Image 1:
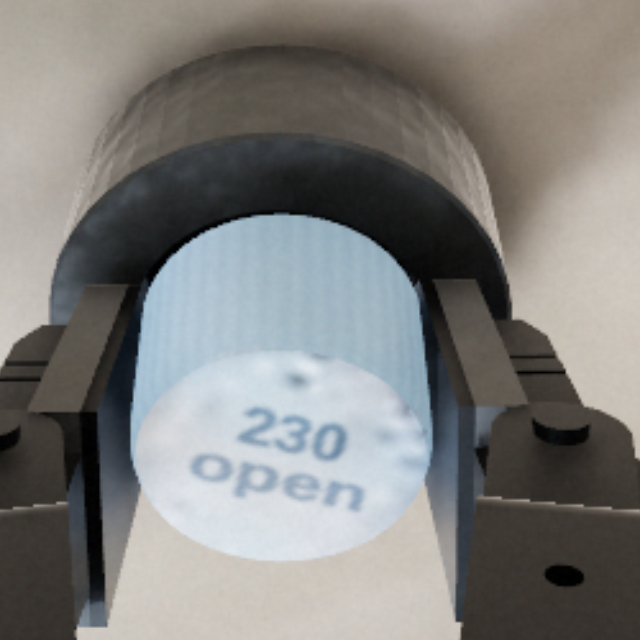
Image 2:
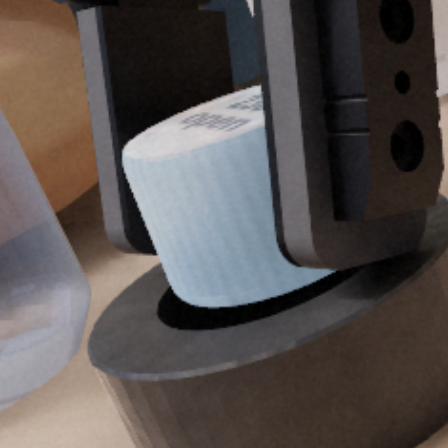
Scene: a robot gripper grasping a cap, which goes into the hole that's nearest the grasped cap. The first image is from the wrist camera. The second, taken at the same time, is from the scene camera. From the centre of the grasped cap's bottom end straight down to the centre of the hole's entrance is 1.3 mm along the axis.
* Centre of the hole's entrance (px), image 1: (279, 331)
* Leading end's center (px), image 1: (281, 323)
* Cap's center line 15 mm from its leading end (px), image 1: (281, 413)
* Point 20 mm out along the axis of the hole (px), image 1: (276, 452)
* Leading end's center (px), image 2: (284, 249)
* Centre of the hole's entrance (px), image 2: (275, 264)
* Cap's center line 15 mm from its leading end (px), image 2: (249, 159)
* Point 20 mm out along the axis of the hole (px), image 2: (226, 141)
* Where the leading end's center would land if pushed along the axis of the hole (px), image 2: (287, 256)
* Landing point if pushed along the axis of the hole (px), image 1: (282, 317)
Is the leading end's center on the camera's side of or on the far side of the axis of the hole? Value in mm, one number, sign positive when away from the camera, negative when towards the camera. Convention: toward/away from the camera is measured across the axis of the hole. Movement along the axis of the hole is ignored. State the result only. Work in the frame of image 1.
-2.2
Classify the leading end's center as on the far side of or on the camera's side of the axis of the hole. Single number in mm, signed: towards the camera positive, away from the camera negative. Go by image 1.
2.2
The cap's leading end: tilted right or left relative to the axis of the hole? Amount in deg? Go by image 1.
1 degree left
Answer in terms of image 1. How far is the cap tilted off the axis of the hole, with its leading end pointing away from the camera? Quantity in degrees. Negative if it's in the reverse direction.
0
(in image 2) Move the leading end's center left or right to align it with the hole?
Left
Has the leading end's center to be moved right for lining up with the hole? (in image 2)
No
